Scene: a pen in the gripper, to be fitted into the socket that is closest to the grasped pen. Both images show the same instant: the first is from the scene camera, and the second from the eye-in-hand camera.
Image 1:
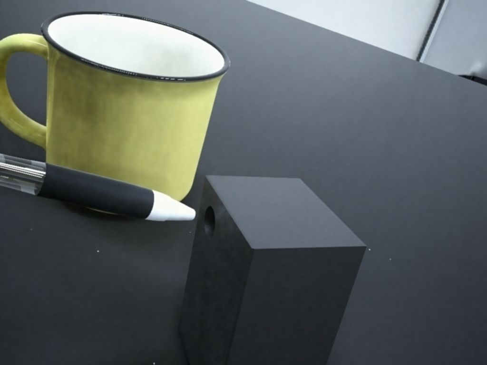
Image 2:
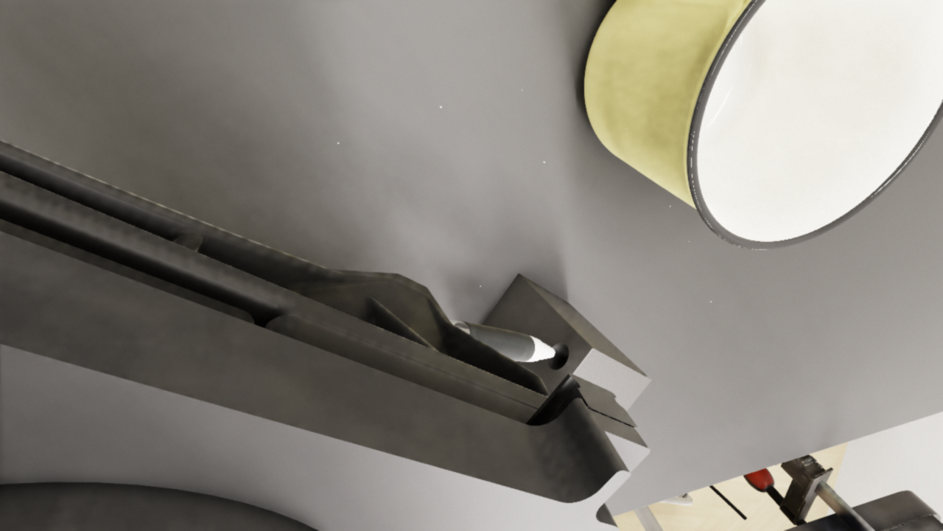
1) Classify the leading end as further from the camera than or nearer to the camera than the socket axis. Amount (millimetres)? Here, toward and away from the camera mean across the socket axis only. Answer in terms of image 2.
Nearer, 3 mm
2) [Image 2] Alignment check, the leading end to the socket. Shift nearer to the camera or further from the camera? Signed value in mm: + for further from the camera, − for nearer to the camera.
3
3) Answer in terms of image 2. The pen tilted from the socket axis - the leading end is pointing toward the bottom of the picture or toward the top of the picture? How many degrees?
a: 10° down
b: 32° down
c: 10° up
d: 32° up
c
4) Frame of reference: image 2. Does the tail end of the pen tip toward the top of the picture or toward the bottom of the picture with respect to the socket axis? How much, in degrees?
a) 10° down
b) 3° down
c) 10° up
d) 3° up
a
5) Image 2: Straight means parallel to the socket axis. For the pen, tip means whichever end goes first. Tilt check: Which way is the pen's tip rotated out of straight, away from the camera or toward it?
The tip is rotated 14° away from the camera.
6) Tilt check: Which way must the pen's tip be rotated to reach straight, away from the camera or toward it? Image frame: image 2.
The tip must be rotated 14° toward the camera.
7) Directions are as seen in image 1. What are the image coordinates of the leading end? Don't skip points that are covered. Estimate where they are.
x=192, y=215
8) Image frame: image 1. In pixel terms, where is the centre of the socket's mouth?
x=209, y=222
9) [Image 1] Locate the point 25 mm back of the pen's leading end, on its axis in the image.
x=128, y=199
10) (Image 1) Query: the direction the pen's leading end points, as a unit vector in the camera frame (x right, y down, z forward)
[0.80, 0.24, 0.56]
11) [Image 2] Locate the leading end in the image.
x=551, y=352
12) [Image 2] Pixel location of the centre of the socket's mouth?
x=558, y=356
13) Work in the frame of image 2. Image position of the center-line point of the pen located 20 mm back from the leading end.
x=521, y=347
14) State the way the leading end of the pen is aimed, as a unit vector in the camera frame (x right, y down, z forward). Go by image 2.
[0.69, 0.23, 0.68]
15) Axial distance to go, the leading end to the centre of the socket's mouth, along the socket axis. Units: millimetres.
7 mm
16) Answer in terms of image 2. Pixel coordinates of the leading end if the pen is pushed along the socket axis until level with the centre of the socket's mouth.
x=562, y=358
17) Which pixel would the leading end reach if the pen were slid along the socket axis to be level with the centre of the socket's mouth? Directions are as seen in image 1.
x=210, y=215
